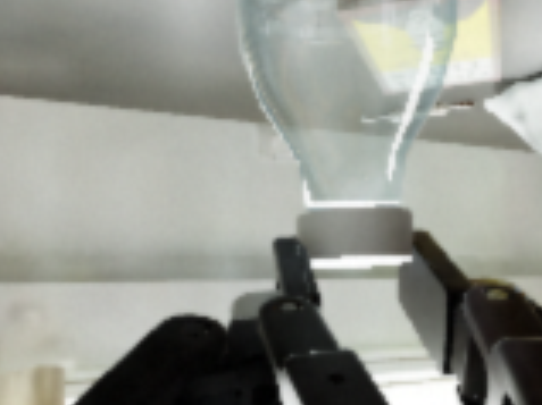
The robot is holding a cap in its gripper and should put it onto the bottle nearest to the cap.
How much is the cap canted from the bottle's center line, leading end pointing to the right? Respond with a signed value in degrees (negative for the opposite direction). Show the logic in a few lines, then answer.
Leading end at (353,216)
10 mm back along its center line: (355,254)
If it were straight, that would be at (355,254)
The difference has a component of 0.3 px to the right
At about 3.96 px/mm, that's 0.3 / 3.96 = 0.1 mm
Its rear end leans asin(0.1 / 10) = 1° that way, so its leading end points to the left
=> -1
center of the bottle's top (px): (353,206)
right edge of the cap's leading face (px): (411,212)
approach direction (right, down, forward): [-0.03, -0.99, 0.17]
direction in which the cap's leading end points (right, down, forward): [-0.03, -0.98, 0.18]
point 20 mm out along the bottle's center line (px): (357,283)
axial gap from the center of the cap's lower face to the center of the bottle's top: 2.8 mm
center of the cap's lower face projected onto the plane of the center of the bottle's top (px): (352,205)
